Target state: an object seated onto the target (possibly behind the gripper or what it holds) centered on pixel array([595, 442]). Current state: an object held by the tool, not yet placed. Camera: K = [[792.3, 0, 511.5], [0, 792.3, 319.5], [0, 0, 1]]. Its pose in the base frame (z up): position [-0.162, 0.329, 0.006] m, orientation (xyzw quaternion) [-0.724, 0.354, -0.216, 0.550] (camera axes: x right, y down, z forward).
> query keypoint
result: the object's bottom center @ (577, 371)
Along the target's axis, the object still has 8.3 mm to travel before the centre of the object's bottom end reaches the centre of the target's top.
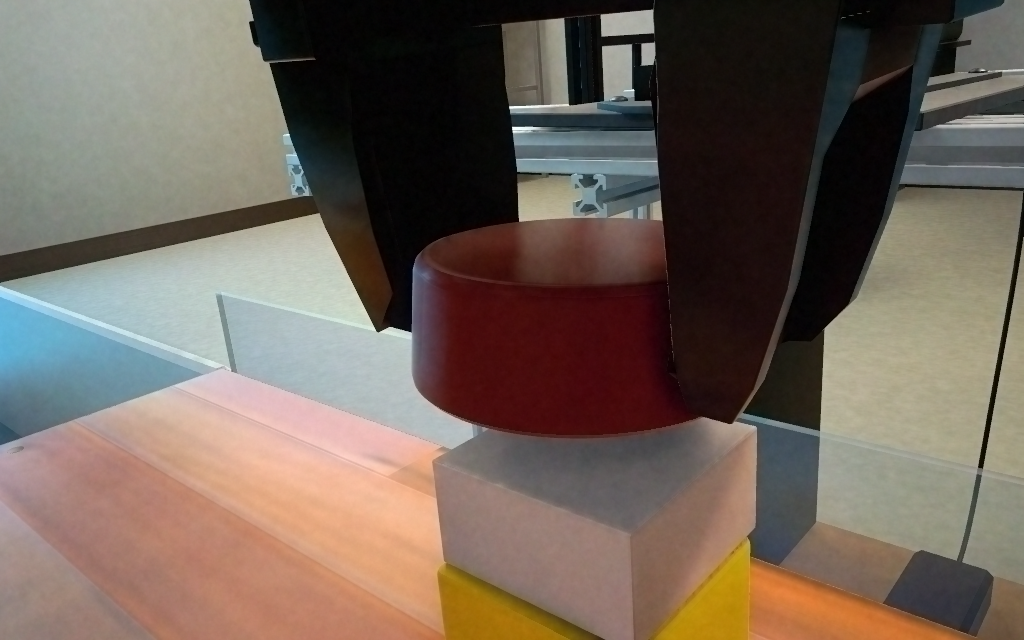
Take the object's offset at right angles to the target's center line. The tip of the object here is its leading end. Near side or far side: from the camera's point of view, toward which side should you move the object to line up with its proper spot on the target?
Near side
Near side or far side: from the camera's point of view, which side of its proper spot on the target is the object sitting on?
Far side
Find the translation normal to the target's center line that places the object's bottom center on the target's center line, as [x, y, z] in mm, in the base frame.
[-1.4, -3.3, 0.0]
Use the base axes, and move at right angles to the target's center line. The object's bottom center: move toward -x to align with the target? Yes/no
yes
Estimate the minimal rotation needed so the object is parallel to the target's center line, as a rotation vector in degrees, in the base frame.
[-2, -2, 0]
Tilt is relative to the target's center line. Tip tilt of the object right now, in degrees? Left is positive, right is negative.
+3°
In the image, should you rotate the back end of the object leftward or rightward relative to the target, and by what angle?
Leftward, 3°
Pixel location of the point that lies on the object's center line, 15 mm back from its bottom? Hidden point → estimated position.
(576, 253)
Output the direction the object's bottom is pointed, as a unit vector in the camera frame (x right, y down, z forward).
[0.03, 0.96, 0.29]
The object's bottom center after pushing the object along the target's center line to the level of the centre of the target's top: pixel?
(580, 432)
